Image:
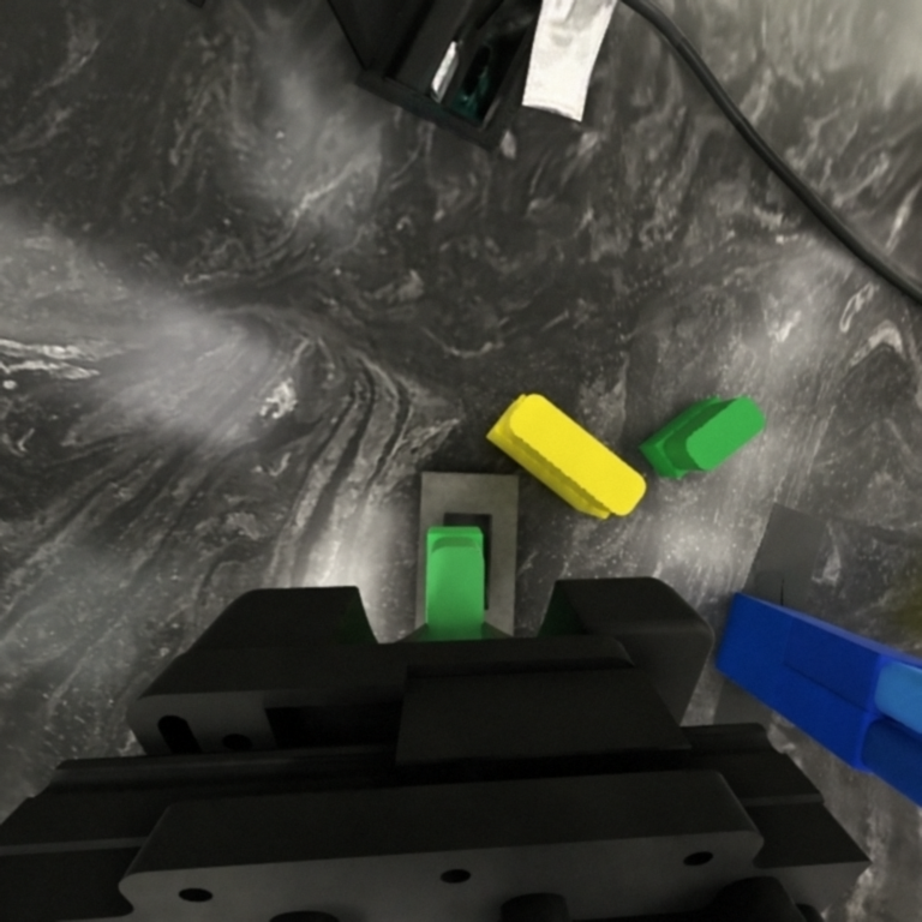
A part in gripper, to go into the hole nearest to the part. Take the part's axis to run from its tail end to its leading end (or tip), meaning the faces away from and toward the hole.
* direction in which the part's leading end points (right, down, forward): [-0.05, 0.03, 1.00]

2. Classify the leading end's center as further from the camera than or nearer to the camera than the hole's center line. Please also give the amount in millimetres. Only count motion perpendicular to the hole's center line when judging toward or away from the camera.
3.0 mm further

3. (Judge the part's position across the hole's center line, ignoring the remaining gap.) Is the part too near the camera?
No
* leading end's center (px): [453, 577]
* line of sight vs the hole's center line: 18.7°
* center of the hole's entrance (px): [466, 561]
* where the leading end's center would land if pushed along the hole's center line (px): [453, 567]

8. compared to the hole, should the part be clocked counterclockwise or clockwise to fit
clockwise

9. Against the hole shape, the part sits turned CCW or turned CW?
CCW
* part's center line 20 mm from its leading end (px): [454, 591]

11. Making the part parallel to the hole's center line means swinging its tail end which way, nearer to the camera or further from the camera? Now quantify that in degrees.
0.1° nearer
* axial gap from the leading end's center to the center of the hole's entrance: 16.5 mm
